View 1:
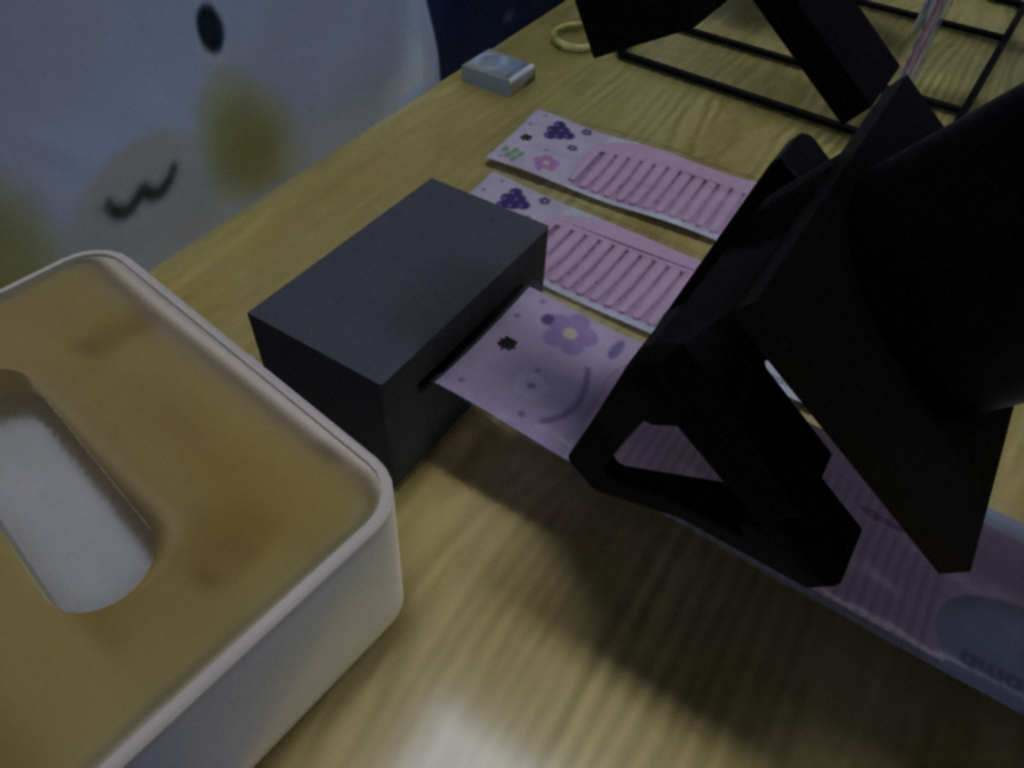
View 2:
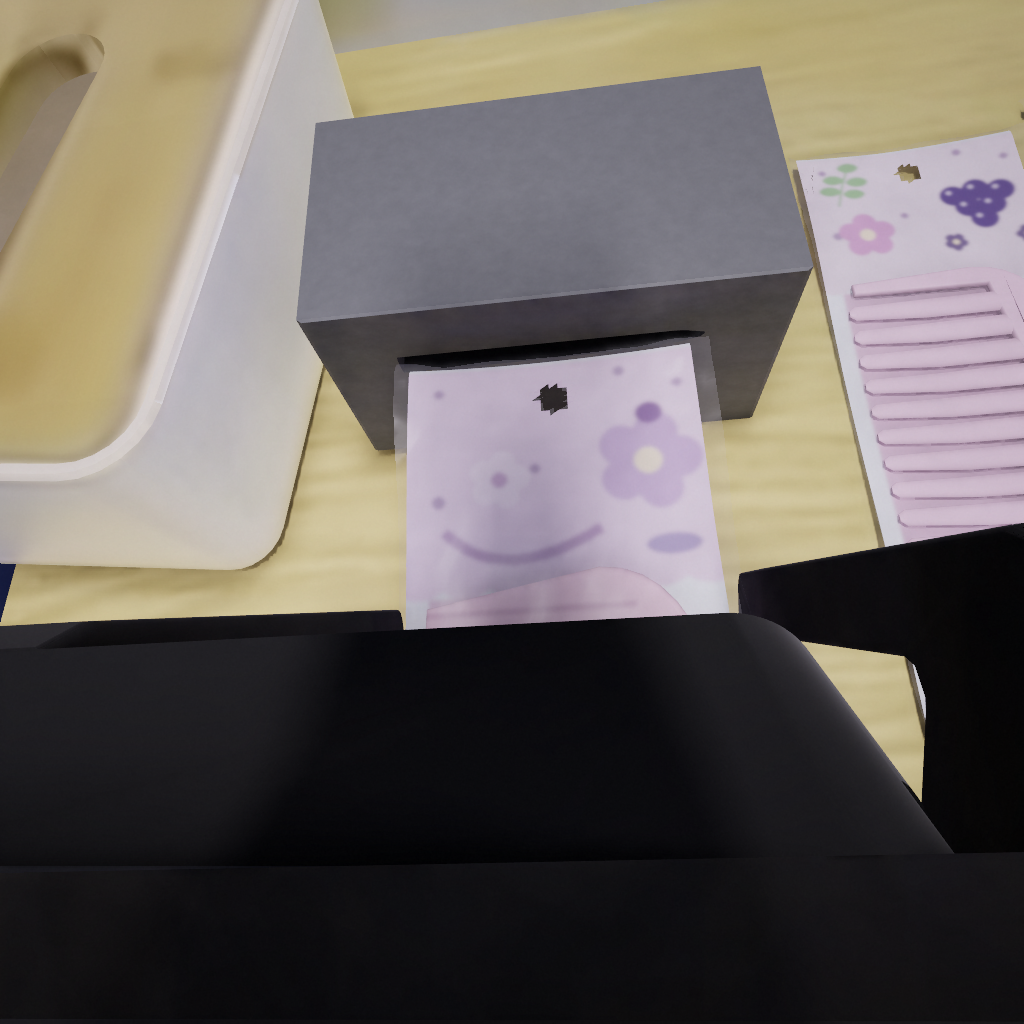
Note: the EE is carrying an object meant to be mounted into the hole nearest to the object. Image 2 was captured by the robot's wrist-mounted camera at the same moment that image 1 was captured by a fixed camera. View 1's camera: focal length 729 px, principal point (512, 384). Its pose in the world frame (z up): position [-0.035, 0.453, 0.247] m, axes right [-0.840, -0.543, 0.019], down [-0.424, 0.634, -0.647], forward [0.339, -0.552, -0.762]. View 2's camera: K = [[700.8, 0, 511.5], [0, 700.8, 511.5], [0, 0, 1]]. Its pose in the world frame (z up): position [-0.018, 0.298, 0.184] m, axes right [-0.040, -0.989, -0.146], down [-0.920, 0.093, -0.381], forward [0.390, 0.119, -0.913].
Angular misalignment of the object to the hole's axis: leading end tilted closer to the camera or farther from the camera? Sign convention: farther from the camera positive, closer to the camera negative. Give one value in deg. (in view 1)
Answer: -1

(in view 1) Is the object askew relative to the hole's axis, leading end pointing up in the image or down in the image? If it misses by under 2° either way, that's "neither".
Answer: neither

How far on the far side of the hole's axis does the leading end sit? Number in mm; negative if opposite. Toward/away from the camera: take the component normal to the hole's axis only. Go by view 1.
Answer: -3.5

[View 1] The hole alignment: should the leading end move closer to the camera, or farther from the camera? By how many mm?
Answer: 3.5 mm farther

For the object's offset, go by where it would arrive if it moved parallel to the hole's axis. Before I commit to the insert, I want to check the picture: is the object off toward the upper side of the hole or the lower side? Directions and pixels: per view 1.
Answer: It's off toward the upper side in the picture.

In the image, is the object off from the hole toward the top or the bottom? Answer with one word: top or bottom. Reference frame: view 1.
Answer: top
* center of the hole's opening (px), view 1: (473, 334)
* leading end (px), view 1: (482, 328)
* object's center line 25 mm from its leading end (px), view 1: (543, 358)
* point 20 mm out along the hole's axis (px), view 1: (521, 357)
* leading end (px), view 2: (549, 352)
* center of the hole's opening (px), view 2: (549, 351)
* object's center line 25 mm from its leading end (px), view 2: (558, 460)
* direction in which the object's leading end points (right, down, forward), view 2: [-0.05, -0.93, 0.37]
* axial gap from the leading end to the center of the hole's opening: 3.7 mm
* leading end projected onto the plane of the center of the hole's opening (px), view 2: (548, 337)
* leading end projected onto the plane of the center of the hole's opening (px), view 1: (474, 324)
